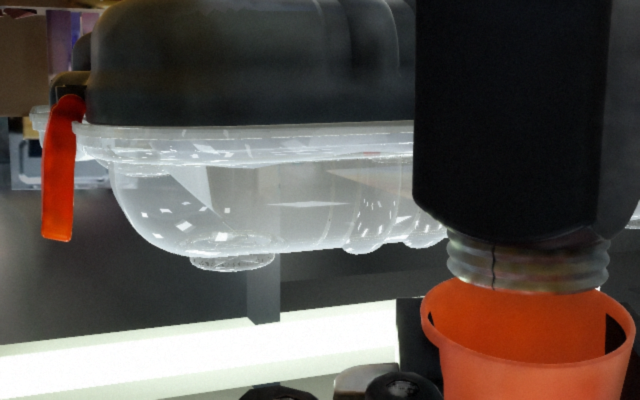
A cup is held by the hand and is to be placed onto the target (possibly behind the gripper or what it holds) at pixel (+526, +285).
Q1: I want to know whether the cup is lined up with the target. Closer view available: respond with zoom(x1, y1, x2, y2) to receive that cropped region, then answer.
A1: zoom(320, 80, 640, 400)
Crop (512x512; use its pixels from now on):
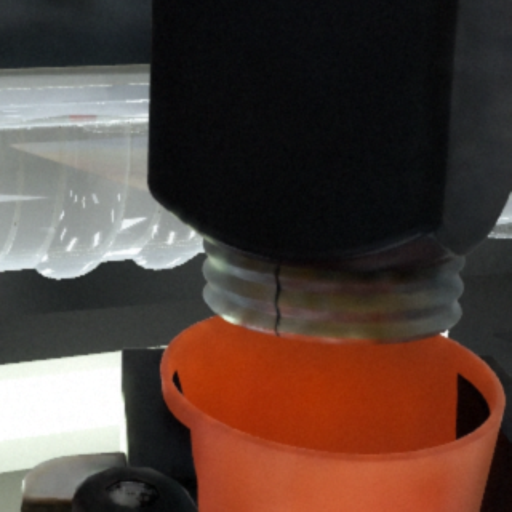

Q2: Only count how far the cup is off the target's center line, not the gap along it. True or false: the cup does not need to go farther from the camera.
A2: False

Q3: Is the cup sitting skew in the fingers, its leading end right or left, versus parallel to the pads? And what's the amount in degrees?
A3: Left, 1°

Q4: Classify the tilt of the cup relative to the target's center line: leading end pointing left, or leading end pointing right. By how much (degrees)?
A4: Right, 1°

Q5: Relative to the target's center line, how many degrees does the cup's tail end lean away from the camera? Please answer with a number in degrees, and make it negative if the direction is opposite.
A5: 8

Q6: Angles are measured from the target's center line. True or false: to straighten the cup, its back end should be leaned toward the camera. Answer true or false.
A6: true
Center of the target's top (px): (329, 329)
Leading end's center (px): (327, 368)
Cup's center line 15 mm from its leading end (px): (320, 476)
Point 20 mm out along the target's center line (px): (322, 481)
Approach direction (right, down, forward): [0.00, -0.99, -0.17]
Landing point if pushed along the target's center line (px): (329, 336)
